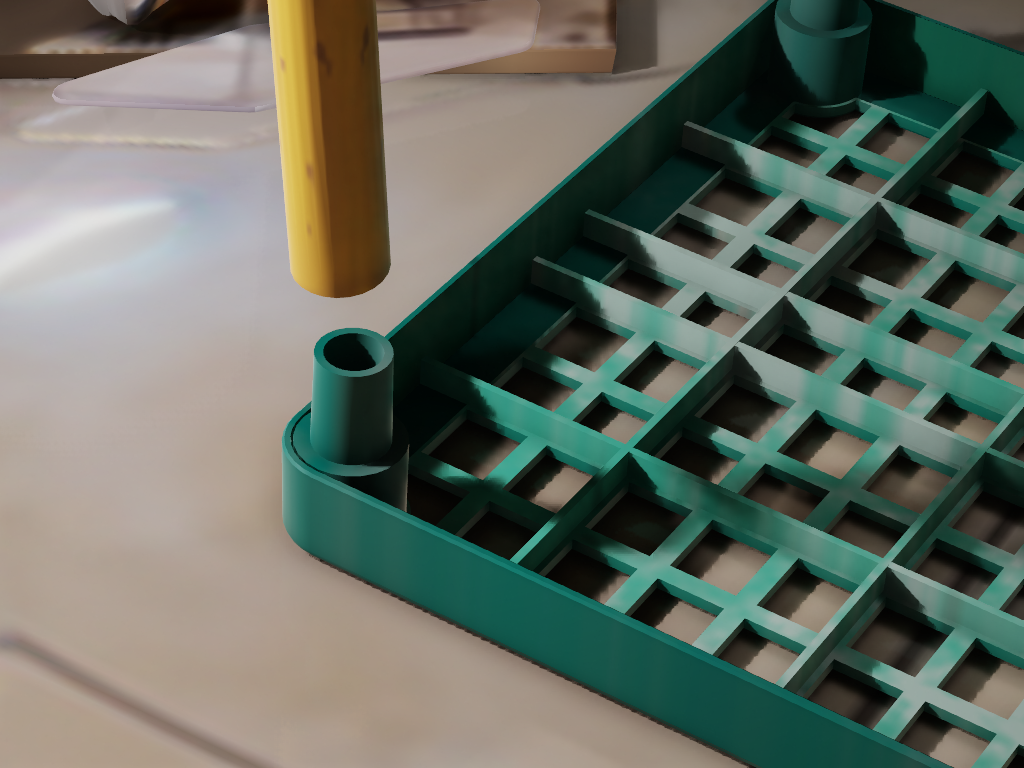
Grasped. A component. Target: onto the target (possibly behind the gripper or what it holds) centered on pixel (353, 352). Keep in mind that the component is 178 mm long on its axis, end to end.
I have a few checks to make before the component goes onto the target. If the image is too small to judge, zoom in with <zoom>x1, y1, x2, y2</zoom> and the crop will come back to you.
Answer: <zoom>60, 0, 550, 490</zoom>
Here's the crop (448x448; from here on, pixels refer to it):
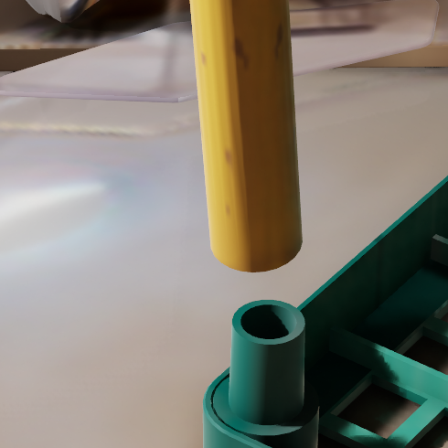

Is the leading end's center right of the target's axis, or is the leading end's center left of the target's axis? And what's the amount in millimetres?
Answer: left, 3 mm

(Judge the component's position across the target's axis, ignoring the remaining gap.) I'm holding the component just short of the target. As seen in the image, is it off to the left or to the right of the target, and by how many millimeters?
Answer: To the left, 3 mm

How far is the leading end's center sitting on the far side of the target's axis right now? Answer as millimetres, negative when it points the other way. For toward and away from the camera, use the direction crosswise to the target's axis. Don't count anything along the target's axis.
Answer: 7

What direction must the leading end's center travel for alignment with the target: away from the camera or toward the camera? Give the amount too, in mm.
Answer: toward, 7 mm

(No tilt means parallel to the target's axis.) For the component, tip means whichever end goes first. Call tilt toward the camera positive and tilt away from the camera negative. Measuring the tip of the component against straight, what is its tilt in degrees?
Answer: -5°

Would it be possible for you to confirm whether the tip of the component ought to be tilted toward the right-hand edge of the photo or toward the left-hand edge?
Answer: It ought to be tilted toward the left-hand edge.

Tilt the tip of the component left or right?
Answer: Left

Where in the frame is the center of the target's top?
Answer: (268, 321)

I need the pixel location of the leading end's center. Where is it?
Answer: (256, 241)

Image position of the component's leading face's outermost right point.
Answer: (302, 240)

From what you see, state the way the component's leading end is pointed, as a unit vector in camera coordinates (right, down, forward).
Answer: [0.02, 0.72, 0.69]

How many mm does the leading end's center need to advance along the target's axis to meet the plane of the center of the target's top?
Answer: 16 mm

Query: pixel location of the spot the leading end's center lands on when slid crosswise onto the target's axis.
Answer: (270, 262)

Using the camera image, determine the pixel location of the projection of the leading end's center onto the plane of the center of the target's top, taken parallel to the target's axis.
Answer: (254, 300)
